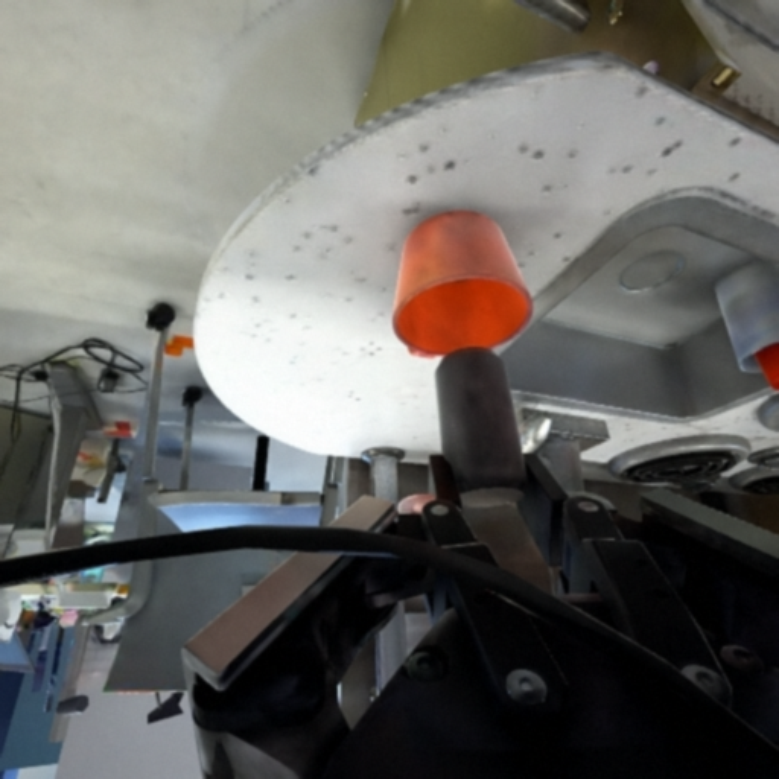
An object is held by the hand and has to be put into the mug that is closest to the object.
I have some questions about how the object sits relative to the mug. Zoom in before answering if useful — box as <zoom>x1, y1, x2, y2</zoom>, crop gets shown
<zoom>240, 160, 610, 530</zoom>
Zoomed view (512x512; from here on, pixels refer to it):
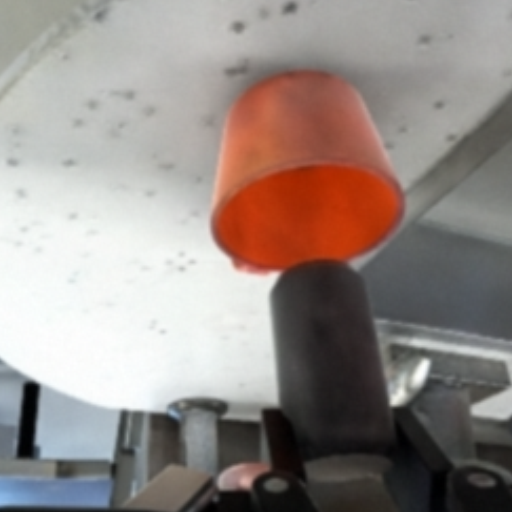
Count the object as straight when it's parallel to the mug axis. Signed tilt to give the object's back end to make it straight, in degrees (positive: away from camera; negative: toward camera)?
+3.2°
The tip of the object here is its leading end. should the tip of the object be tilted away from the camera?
no
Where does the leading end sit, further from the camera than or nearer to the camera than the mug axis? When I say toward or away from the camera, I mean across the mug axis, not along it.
further
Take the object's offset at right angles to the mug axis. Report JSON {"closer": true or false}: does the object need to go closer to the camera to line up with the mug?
{"closer": true}
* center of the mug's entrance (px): x=306, y=224
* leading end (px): x=315, y=282
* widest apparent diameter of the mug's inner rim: 181 px
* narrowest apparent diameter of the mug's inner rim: 102 px
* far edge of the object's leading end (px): x=318, y=304
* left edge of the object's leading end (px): x=273, y=288
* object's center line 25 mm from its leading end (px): x=327, y=360
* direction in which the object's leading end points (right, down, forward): [-0.03, -0.87, 0.50]
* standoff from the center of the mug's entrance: 18.1 mm
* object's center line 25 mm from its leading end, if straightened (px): x=325, y=362
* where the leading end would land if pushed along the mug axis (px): x=309, y=230
